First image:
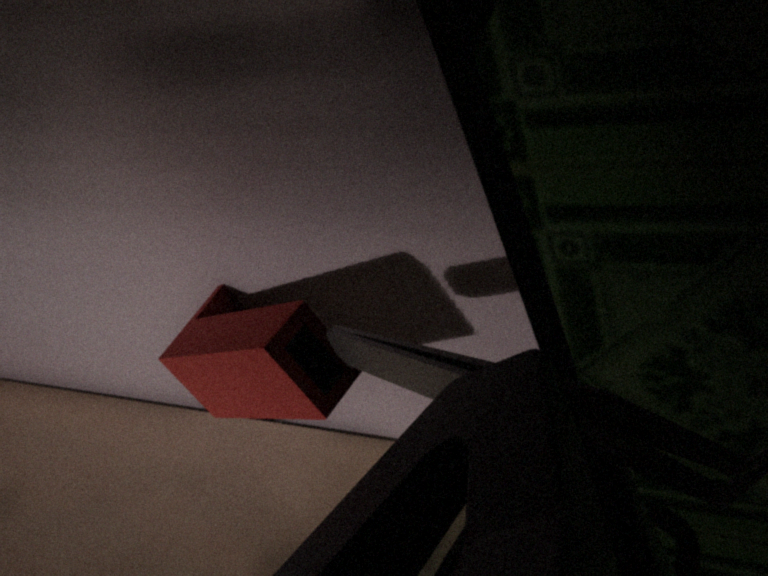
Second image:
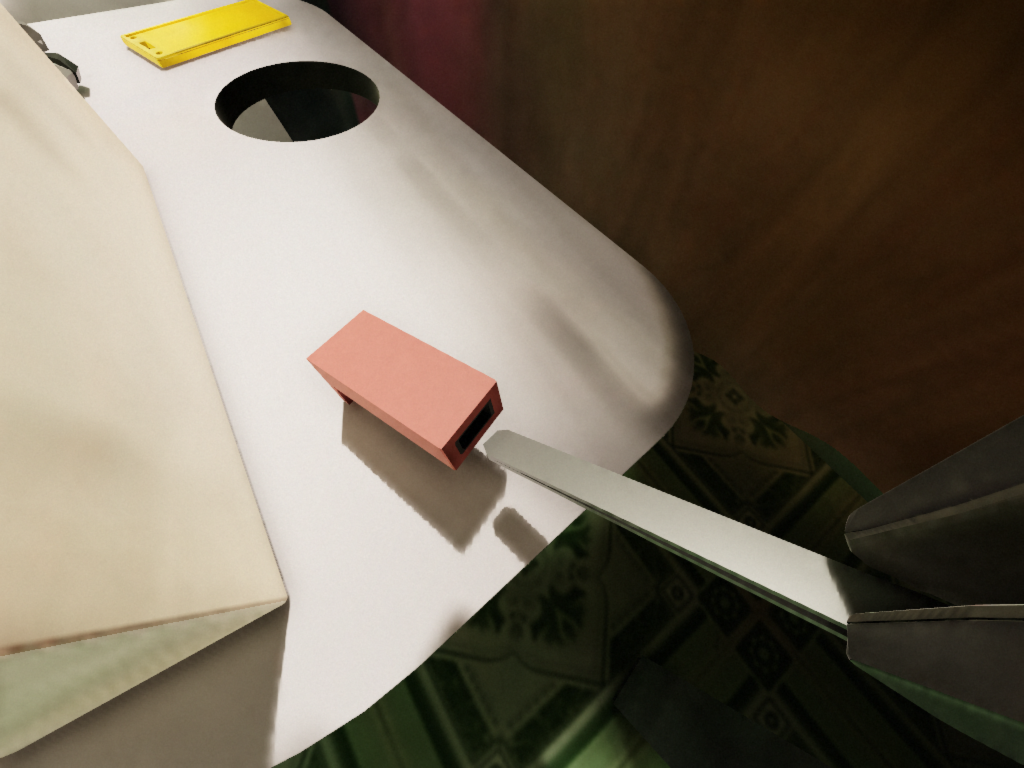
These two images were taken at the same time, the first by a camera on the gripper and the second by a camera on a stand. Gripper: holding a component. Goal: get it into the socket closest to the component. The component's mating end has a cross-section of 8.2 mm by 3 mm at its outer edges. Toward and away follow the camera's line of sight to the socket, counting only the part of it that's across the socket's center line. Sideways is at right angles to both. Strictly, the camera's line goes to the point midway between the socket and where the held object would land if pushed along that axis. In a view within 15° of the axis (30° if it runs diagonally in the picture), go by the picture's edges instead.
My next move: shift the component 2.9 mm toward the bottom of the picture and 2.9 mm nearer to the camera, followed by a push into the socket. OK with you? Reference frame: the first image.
No. Swing the component's tail end 9.9° toward the top of the picture and 13.2° further from the camera, pivoting on its leading end. Turn it 9.3° anticlockwise, as seen from its tail end. Then make that move, and guide it straight in.
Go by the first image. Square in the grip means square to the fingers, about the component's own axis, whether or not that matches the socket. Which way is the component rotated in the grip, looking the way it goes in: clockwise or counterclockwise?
clockwise
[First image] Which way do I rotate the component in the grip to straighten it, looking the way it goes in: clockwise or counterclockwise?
counterclockwise
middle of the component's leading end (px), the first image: (336, 343)
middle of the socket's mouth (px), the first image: (315, 359)
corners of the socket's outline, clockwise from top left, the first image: (306, 329), (340, 369), (324, 390), (289, 350)
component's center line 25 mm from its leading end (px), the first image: (394, 362)
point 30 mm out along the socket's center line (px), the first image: (416, 352)
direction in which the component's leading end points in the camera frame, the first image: [-0.44, -0.07, 0.90]
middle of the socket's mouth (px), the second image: (475, 427)
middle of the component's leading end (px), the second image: (490, 440)
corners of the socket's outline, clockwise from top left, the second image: (487, 403), (491, 415), (463, 450), (458, 440)
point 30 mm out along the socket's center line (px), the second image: (593, 498)
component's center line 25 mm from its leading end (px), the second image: (583, 483)
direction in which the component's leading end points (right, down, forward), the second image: [-0.77, -0.24, 0.59]
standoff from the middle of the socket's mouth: 3.3 mm
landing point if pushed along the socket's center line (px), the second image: (479, 433)
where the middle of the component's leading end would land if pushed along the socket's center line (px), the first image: (326, 344)
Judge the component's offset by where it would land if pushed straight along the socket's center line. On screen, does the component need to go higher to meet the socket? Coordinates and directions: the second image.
Yes
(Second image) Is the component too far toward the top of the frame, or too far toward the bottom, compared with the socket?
Too far toward the bottom
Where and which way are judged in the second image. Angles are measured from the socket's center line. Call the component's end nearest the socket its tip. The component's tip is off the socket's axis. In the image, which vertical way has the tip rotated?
Down
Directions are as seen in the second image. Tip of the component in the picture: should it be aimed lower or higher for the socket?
higher
